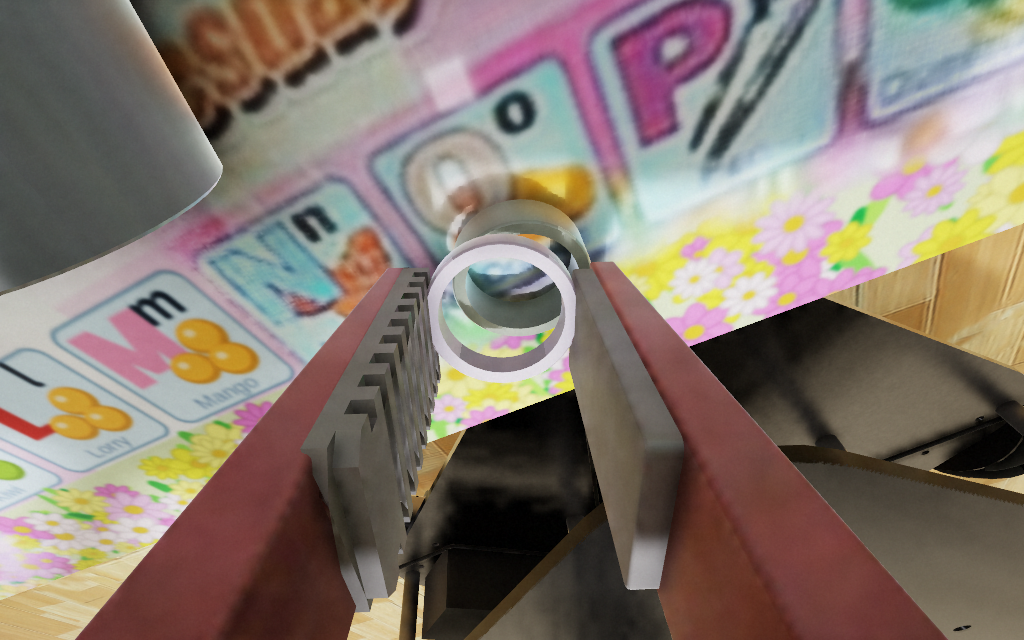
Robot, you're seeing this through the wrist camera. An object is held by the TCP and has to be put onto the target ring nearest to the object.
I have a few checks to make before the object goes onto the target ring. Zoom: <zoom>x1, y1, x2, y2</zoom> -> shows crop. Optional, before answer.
<zoom>280, 140, 660, 520</zoom>
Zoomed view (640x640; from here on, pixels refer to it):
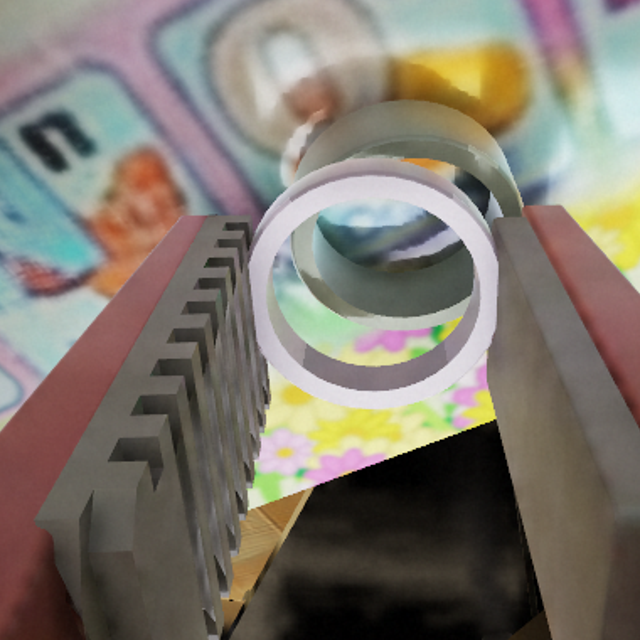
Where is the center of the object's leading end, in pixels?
(373, 278)
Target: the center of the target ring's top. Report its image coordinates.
(409, 244)
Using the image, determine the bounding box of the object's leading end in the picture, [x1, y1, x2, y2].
[248, 156, 497, 384]
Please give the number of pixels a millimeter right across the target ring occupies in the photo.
9.7
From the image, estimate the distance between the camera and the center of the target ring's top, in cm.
7.9 cm
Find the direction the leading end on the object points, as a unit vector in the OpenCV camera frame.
[-0.02, -0.43, 0.90]
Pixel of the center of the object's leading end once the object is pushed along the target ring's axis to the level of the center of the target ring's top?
(370, 243)
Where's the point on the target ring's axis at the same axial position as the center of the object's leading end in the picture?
(415, 279)
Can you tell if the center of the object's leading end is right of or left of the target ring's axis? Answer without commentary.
left
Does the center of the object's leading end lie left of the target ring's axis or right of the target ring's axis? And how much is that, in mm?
left, 4 mm
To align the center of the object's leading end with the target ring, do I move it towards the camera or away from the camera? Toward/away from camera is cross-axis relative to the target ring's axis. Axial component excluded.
away
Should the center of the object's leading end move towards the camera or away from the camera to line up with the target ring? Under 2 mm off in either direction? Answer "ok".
ok
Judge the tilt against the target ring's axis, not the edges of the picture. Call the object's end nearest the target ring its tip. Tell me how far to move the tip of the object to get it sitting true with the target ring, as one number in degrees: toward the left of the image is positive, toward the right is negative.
2°
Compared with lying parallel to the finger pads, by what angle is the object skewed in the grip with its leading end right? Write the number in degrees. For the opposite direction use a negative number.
0
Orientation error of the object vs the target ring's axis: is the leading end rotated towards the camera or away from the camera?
away
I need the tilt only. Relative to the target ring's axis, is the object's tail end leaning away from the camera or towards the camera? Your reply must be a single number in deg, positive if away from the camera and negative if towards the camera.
-14
